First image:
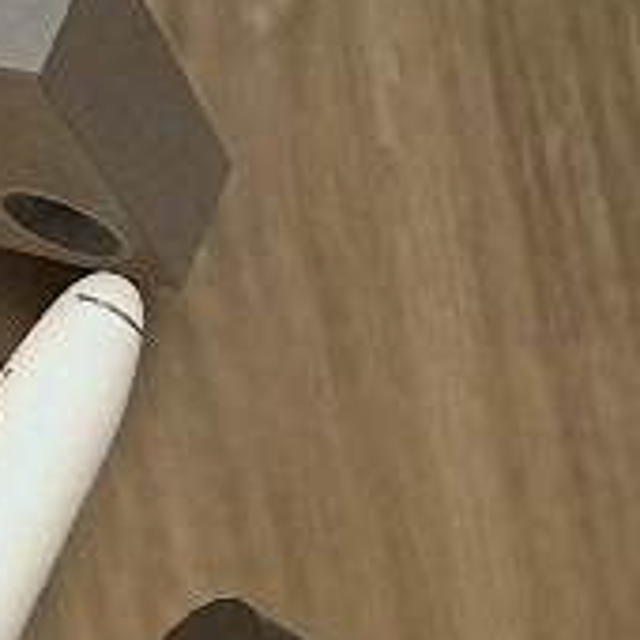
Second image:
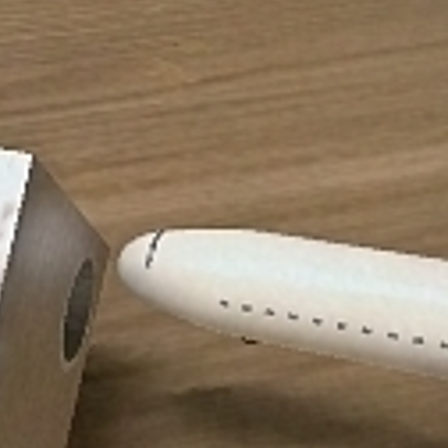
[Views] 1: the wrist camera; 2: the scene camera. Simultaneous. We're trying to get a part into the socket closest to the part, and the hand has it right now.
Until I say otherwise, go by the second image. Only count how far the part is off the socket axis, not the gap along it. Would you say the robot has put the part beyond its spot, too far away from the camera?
Yes

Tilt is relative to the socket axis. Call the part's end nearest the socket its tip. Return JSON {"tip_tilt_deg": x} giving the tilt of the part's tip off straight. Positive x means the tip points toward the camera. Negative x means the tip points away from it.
{"tip_tilt_deg": -5.5}

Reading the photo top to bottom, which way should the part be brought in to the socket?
Toward the bottom

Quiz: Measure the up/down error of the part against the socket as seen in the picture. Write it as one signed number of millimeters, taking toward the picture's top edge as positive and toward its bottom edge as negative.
+8.5 mm
